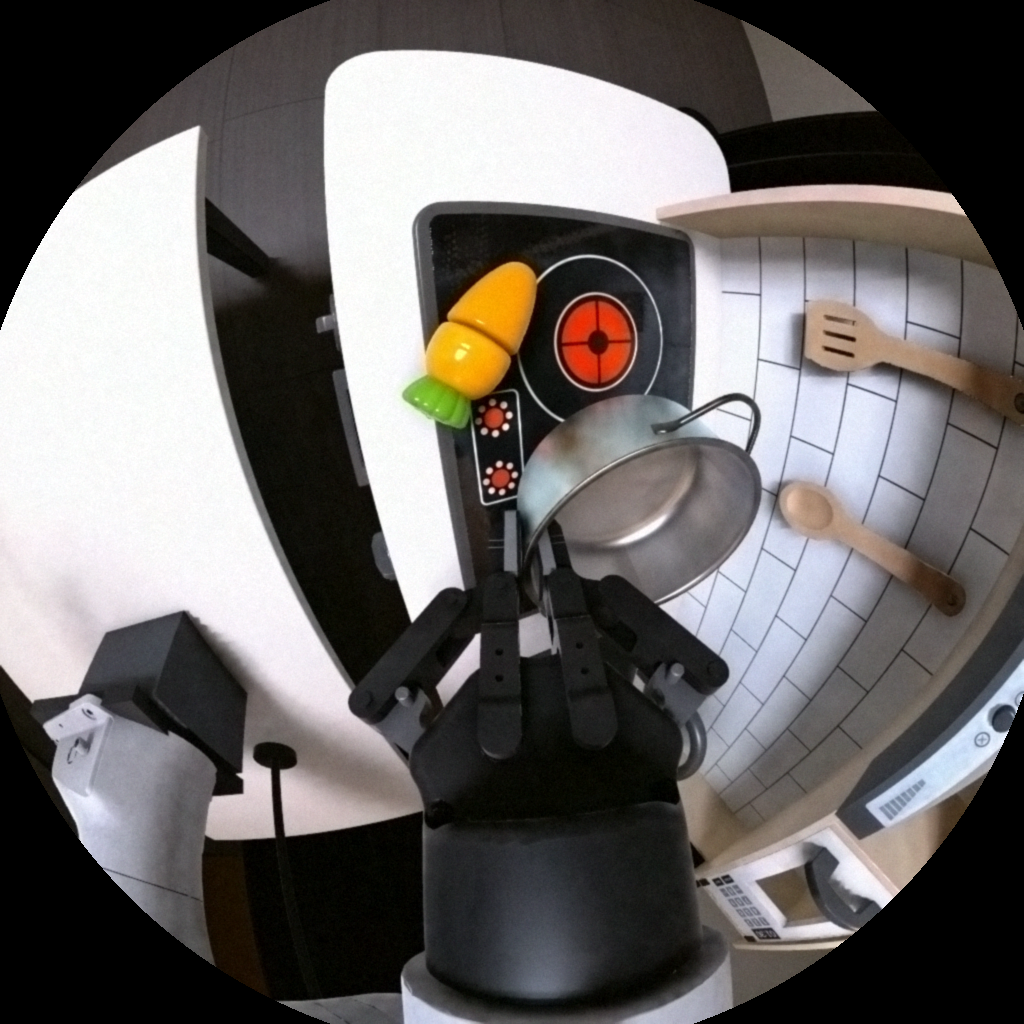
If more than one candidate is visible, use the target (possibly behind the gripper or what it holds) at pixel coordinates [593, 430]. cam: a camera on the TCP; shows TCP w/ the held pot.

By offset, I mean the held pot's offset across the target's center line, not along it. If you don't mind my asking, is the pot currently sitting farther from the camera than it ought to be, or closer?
closer

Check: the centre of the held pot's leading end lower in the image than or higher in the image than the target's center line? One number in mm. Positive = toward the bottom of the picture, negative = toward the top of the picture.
19.3

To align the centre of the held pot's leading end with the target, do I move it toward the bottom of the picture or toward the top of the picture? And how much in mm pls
19.3 mm up

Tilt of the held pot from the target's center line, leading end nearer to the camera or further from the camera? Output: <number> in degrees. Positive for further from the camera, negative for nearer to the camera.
3

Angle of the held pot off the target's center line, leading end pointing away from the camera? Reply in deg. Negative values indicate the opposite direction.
3

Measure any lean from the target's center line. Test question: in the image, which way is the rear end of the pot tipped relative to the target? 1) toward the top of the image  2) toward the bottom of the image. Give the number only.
2

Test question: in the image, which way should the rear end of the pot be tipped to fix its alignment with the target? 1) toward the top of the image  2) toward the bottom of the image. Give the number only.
1
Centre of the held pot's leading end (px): (613, 478)
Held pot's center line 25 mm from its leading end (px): (631, 510)
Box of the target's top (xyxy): [427, 214, 690, 627]
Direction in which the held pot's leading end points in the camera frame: [-0.17, -0.69, 0.70]
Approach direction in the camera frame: [-0.39, -0.43, 0.81]
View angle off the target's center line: 38°
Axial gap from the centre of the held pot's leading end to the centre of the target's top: 42.4 mm
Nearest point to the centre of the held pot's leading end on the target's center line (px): (637, 451)
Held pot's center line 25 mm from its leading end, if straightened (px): (643, 497)
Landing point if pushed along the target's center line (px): (572, 454)
